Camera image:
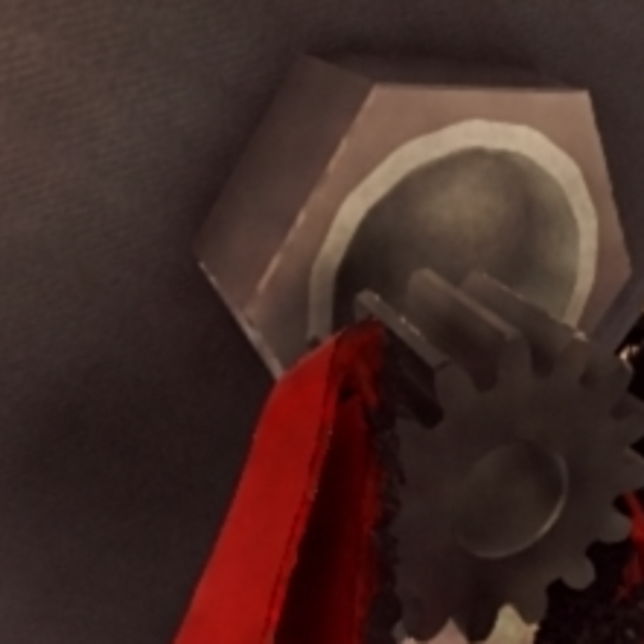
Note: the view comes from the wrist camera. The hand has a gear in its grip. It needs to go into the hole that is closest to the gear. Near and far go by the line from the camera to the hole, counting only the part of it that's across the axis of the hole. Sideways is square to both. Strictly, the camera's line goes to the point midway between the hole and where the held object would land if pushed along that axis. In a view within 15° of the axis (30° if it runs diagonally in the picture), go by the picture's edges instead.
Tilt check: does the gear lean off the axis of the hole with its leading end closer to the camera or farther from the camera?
Farther
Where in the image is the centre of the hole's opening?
(464, 291)
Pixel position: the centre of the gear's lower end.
(424, 410)
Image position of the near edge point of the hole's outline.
(372, 204)
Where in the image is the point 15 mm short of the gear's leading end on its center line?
(471, 459)
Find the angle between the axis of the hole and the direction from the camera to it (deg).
39
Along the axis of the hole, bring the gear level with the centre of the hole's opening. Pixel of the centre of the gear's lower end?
(392, 378)
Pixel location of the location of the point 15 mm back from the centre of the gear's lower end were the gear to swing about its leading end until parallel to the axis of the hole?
(479, 465)
